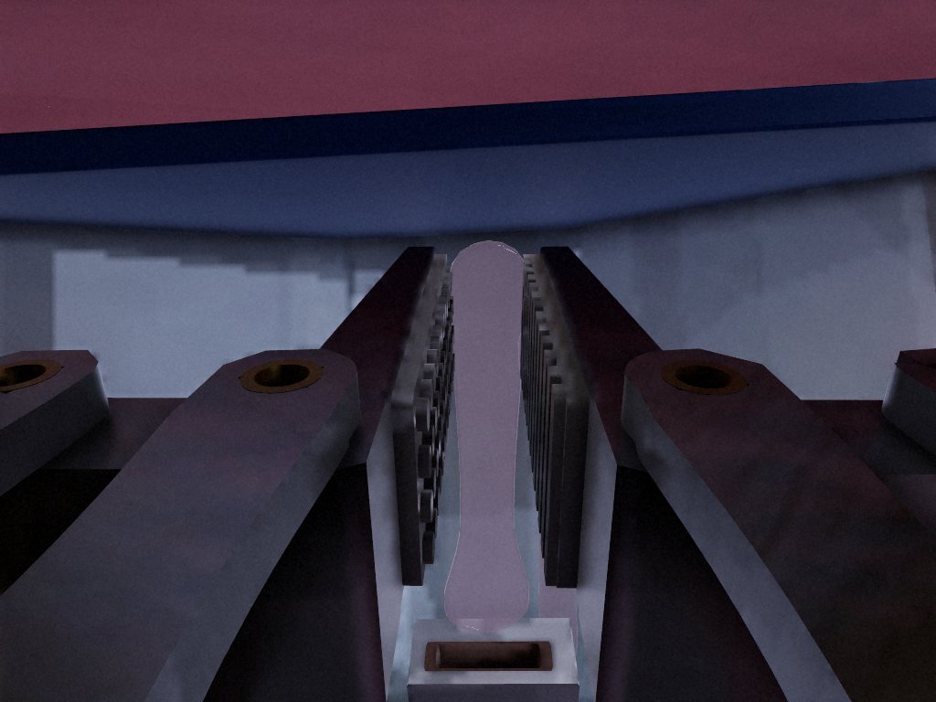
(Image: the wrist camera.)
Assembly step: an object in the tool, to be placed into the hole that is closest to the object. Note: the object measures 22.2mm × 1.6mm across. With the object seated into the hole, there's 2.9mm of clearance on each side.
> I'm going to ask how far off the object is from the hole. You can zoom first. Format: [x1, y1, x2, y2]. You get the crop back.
[320, 342, 680, 702]
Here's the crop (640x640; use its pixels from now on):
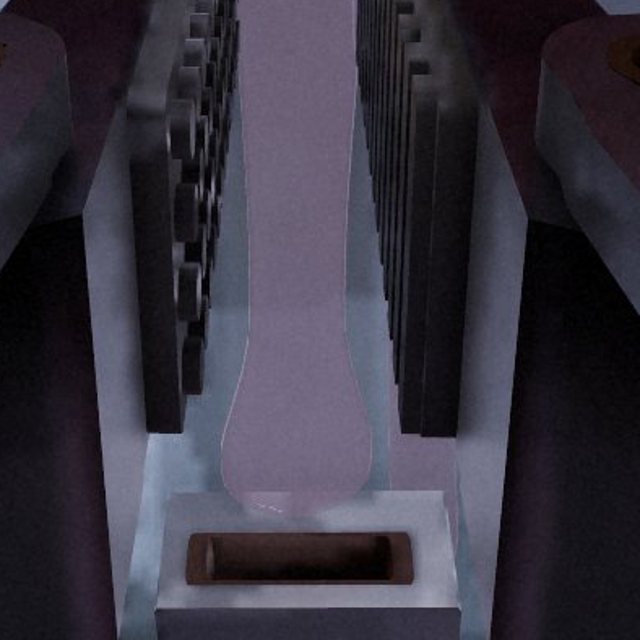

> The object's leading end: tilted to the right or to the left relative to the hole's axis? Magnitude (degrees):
1 degree left

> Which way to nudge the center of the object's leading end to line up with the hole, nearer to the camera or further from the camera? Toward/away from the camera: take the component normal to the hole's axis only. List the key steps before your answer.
Leading end at (296, 513), hole at (299, 558)
Gap along the axis ≈ 0.6 mm
Pushed straight in, it lands at (296, 515)
Its miss has a component of 42.6 px further from the camera
Scale that way ≈ 5.69 px/mm
Offset = 42.6 / 5.69 = 7.5 mm
=> Nearer

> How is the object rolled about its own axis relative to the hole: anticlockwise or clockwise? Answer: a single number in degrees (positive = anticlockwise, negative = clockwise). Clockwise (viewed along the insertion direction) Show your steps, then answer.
Across its leading end, its midline runs from (265, 515) to (326, 511)
Matched to the hole, that would run from (265, 512) to (327, 513)
So it's rolled about 4° anticlockwise
=> +4

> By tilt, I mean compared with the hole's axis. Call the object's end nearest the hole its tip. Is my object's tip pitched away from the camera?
Yes.
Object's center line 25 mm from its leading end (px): (296, 425)
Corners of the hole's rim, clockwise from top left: (208, 537), (390, 536), (394, 579), (204, 580)
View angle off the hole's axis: 37 degrees
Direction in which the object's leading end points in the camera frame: [0.02, 0.77, 0.63]
